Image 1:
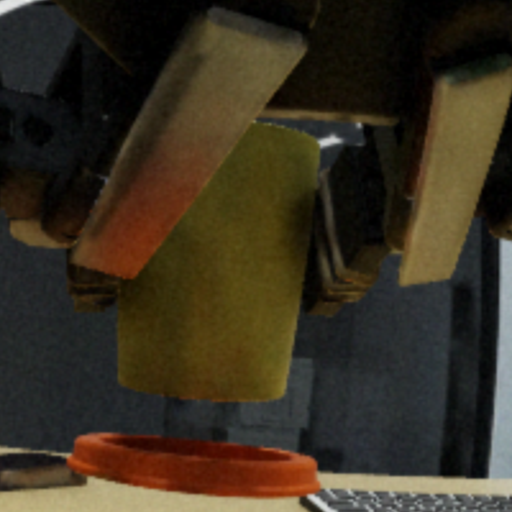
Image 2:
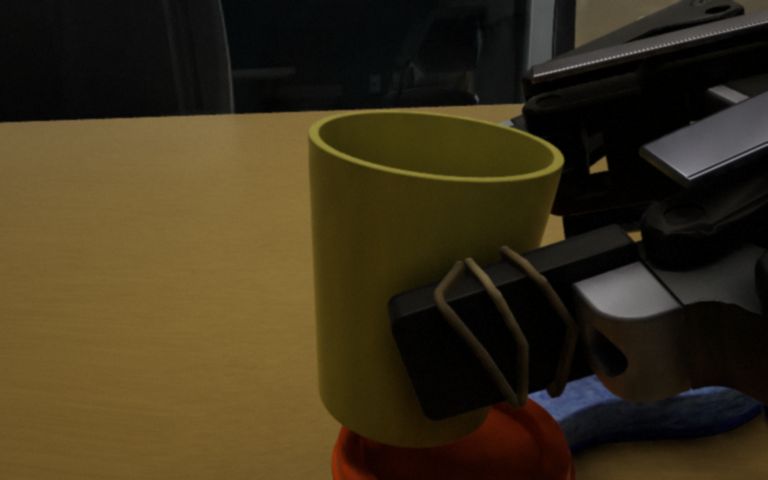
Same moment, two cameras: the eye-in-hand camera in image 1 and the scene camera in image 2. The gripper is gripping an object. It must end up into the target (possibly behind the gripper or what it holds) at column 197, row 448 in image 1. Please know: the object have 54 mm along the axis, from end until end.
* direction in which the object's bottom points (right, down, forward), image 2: [-0.09, 0.92, 0.39]
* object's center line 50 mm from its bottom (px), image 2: (432, 160)
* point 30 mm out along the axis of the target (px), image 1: (210, 301)
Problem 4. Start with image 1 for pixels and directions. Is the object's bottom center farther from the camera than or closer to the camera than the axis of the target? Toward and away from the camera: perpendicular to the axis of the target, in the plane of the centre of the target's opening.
farther
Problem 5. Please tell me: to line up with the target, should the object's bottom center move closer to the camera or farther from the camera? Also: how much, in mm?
closer, 10.0 mm
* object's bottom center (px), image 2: (404, 390)
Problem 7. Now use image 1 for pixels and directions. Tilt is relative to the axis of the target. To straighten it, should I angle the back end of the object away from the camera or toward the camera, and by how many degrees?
Away from the camera, 6 degrees
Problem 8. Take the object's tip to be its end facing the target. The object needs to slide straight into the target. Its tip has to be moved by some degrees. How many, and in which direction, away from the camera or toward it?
6 degrees, toward the camera.
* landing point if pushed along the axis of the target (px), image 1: (195, 444)
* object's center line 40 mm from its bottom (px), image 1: (214, 203)
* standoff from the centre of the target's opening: 11.9 mm
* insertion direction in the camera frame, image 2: [0.02, 0.92, 0.38]
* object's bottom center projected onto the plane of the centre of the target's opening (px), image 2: (405, 437)
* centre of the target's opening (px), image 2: (451, 437)
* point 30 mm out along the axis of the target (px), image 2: (454, 314)
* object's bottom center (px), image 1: (200, 389)
